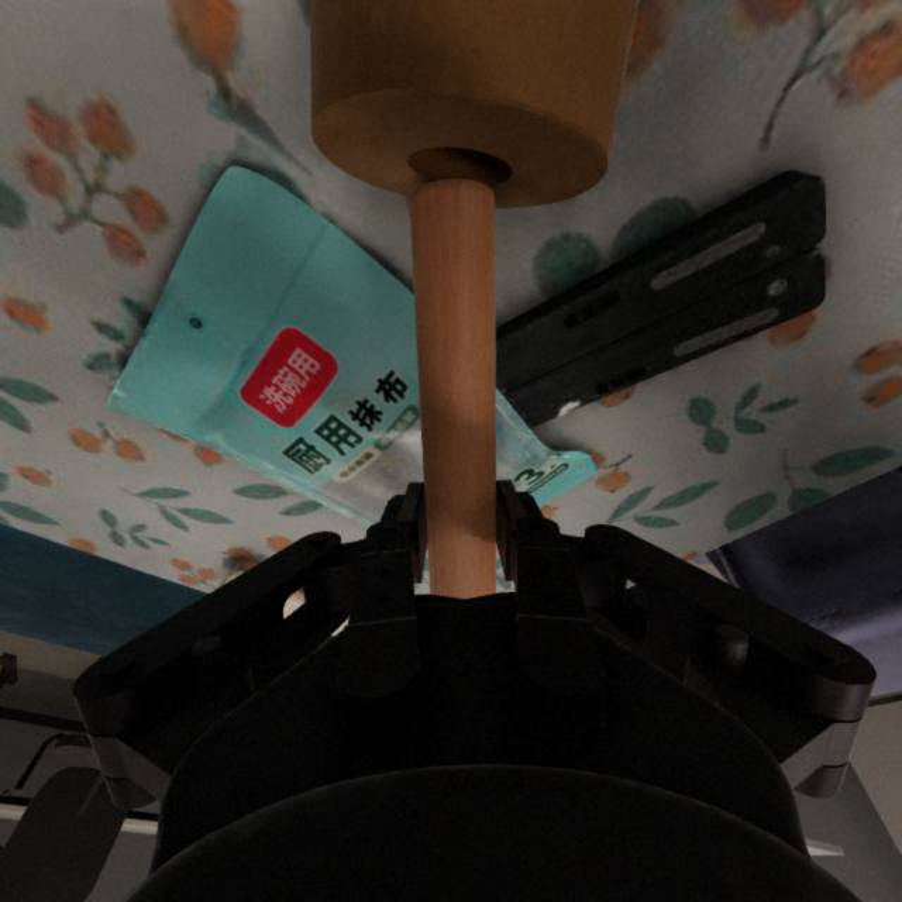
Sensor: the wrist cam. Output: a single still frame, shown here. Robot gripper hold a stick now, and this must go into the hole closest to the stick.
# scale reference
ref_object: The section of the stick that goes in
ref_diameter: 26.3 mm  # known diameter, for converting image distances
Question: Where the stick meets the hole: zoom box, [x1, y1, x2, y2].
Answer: [200, 140, 640, 580]
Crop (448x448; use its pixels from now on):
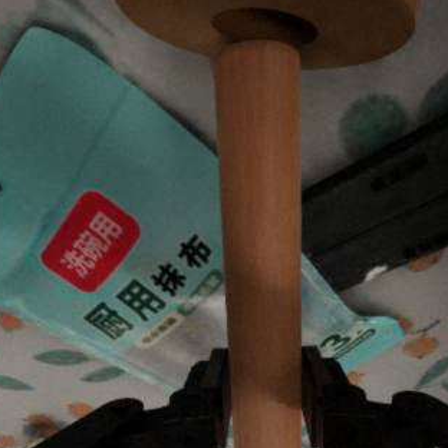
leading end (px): (256, 52)
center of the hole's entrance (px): (264, 30)
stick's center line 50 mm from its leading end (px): (261, 223)
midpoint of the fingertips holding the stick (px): (265, 377)
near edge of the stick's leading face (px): (257, 37)
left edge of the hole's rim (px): (211, 23)
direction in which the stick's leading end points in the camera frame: [-0.03, -0.95, -0.30]
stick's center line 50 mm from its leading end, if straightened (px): (241, 222)
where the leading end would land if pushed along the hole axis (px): (257, 41)
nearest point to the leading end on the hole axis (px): (263, 42)
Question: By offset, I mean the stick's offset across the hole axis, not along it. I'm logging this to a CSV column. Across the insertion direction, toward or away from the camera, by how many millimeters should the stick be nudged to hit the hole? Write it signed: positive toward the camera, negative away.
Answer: 10.0
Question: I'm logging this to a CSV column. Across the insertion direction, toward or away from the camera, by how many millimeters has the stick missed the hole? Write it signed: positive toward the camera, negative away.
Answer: -10.0
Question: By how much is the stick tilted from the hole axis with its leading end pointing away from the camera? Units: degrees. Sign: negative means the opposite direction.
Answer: 1
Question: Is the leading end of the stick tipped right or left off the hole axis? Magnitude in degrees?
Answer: left, 8°
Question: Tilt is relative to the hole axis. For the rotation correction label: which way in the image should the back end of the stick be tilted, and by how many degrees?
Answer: Left, 8°
